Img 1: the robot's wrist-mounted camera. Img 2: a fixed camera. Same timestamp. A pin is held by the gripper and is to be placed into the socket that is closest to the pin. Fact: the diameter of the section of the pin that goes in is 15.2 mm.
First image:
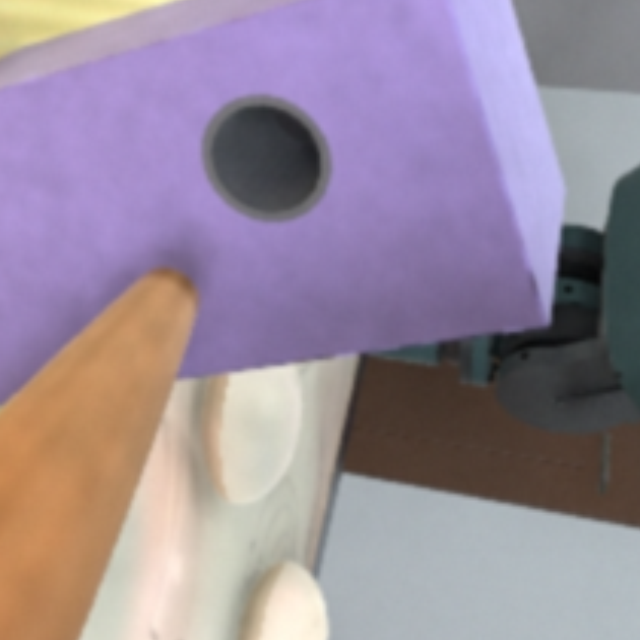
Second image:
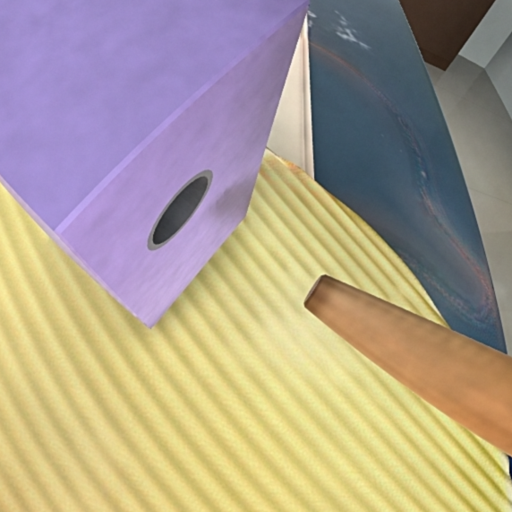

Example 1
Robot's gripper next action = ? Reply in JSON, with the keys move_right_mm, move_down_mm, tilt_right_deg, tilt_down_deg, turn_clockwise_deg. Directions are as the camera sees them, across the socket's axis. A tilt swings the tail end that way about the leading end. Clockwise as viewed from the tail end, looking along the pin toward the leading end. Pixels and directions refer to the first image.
{"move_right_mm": 2.7, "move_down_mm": -6.4, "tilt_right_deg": -2, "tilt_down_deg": -4, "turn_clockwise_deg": 0}
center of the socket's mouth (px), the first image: (265, 159)
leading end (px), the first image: (170, 293)
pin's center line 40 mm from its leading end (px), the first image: (15, 533)
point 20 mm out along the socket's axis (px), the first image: (218, 215)
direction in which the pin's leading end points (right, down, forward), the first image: [0.28, -0.38, 0.88]
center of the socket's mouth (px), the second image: (181, 210)
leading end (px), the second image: (312, 289)
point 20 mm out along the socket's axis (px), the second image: (261, 273)
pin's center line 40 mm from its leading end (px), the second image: (463, 378)
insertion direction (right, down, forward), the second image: [-0.80, -0.59, 0.10]
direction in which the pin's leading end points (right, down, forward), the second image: [-0.84, -0.53, 0.07]
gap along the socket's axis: 30.1 mm
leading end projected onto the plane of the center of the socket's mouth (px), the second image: (197, 201)
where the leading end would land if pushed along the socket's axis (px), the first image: (248, 197)
